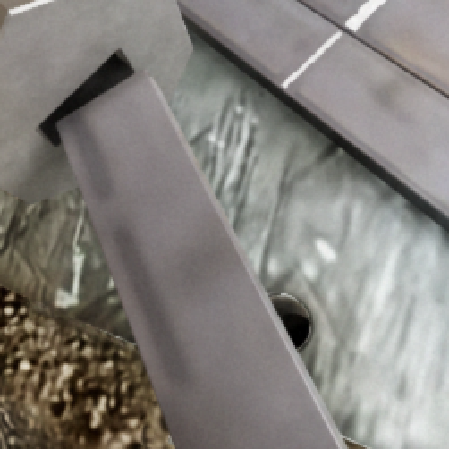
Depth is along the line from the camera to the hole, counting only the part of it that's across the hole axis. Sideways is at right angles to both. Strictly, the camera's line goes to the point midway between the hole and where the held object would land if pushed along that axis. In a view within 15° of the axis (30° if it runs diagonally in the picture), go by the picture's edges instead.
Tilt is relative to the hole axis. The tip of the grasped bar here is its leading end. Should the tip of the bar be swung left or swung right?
It should be swung left.
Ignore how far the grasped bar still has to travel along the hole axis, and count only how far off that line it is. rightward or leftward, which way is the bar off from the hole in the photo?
rightward
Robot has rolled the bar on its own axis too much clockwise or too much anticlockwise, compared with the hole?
anticlockwise
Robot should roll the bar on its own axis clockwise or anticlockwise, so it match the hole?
clockwise
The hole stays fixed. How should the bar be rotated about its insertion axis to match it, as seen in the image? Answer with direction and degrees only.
clockwise 3 degrees
